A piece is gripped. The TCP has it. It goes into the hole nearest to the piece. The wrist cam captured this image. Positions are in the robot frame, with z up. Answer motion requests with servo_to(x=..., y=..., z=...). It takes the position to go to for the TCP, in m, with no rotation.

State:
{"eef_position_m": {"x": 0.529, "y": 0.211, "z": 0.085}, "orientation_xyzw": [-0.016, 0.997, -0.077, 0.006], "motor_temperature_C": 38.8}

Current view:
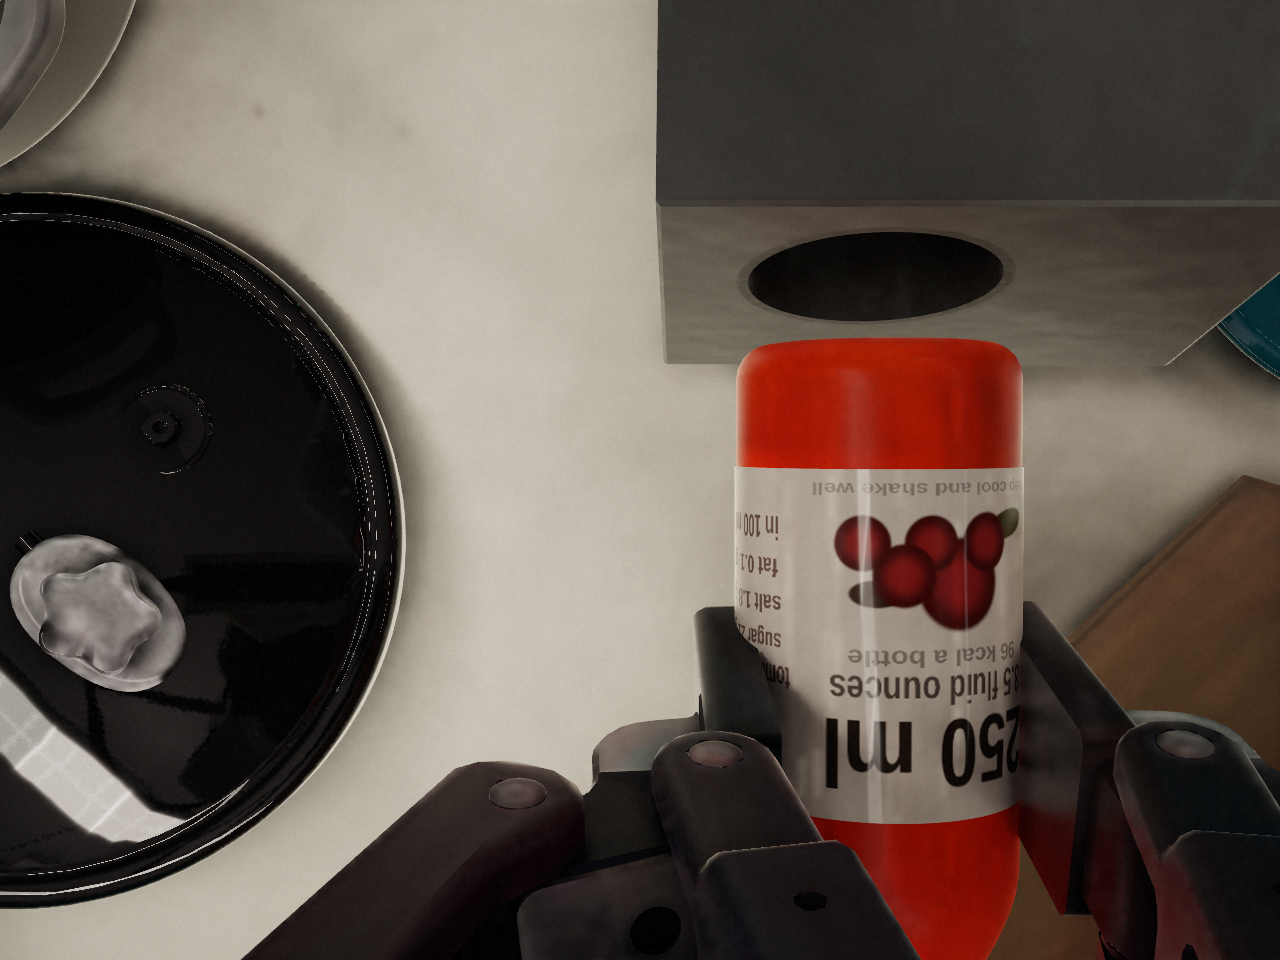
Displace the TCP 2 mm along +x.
servo_to(x=0.531, y=0.211, z=0.085)
